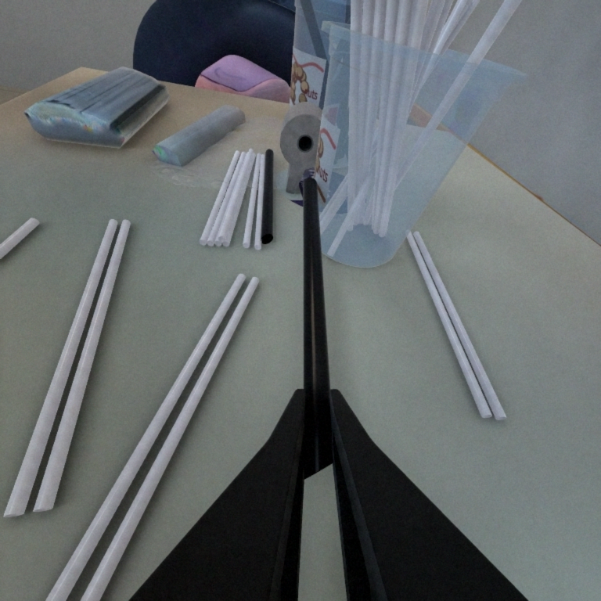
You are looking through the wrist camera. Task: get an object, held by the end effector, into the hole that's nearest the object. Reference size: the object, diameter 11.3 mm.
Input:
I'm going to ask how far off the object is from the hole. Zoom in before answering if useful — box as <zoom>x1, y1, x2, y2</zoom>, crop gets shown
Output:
<zoom>250, 110, 370, 230</zoom>
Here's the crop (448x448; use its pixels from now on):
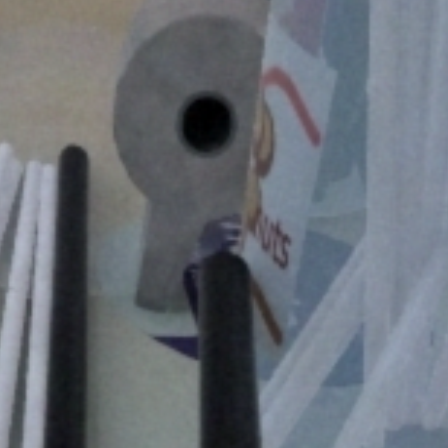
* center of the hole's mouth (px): (206, 125)
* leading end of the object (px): (224, 277)
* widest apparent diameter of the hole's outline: 55 px
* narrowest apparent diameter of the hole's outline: 50 px
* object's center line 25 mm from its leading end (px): (226, 339)
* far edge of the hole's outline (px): (207, 152)
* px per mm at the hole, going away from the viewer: 3.9
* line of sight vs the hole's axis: 18 deg
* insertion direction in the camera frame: [0.01, -0.74, 0.67]
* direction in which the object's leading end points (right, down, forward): [0.01, -0.77, 0.64]
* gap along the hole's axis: 93.3 mm
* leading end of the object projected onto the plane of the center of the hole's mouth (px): (218, 123)
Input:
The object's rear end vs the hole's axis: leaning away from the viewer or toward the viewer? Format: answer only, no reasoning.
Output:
away
